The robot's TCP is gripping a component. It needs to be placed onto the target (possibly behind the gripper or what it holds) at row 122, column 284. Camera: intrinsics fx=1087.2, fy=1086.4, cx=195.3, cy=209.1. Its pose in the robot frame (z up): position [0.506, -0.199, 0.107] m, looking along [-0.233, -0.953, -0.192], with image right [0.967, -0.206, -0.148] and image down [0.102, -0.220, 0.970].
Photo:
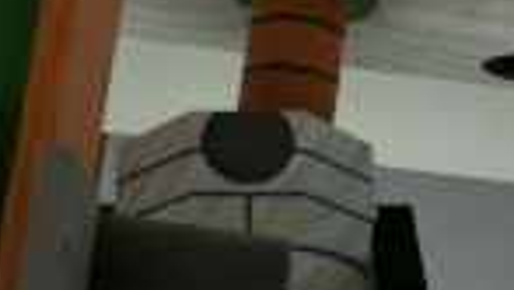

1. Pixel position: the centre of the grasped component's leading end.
(243, 165)
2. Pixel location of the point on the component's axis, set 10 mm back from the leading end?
(243, 225)
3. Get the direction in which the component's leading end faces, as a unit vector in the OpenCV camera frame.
[0.00, -0.93, 0.38]
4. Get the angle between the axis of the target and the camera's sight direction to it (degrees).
73.8°
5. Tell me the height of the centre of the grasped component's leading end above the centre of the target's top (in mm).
7.6 mm
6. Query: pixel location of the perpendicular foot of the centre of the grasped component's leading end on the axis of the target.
(278, 169)
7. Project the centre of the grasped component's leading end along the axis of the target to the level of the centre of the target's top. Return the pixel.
(249, 119)
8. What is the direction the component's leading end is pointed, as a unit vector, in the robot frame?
[-0.18, -0.16, -0.97]
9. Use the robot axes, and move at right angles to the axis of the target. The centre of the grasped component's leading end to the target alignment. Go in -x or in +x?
+x
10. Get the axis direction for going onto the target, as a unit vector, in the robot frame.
[0.00, 0.00, -1.00]
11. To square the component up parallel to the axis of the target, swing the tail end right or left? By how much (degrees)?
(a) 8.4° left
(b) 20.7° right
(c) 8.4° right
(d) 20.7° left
a
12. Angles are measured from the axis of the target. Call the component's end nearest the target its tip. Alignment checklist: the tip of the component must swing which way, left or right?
right
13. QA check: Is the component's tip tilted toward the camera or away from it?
The tip is tilted 11.0° away from the camera.
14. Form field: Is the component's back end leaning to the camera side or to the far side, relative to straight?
The back end leans 11.0° to the camera side.
